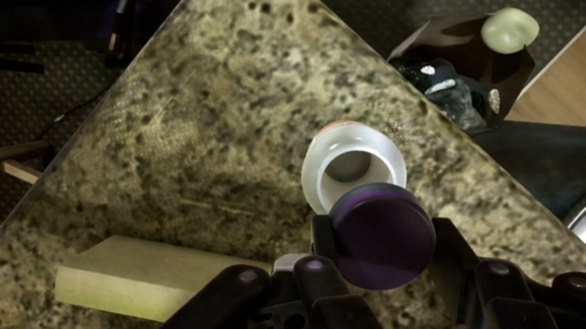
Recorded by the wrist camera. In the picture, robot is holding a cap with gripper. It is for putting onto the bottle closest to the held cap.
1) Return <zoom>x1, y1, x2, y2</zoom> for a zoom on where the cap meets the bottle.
<zoom>280, 70, 530, 320</zoom>
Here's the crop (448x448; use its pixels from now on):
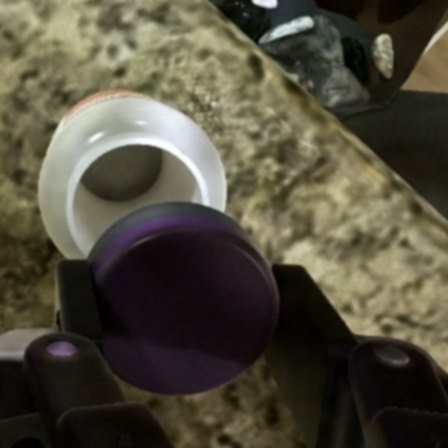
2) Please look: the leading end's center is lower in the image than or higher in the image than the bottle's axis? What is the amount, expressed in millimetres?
Lower, 13.3 mm
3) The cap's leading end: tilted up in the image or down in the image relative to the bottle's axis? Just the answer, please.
Up
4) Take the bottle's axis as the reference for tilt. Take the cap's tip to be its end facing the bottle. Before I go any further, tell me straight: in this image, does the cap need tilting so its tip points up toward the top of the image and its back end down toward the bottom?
No
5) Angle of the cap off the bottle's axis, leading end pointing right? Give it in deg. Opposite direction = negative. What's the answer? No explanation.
-4
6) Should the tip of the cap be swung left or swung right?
It should be swung right.
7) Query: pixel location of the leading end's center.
(171, 284)
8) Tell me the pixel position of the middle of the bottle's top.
(137, 208)
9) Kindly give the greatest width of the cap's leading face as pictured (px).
183 px
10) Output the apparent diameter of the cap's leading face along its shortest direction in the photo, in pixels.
160 px
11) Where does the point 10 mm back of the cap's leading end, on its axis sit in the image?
(179, 307)
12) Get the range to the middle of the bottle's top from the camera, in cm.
19.2 cm
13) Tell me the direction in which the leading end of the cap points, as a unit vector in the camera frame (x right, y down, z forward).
[0.00, -0.34, 0.94]
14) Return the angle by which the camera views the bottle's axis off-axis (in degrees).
11 deg
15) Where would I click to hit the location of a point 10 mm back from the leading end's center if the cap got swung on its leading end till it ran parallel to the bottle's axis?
(176, 298)
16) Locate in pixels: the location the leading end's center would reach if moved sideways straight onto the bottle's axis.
(143, 224)
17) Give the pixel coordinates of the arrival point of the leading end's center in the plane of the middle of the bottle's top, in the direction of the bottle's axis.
(162, 263)
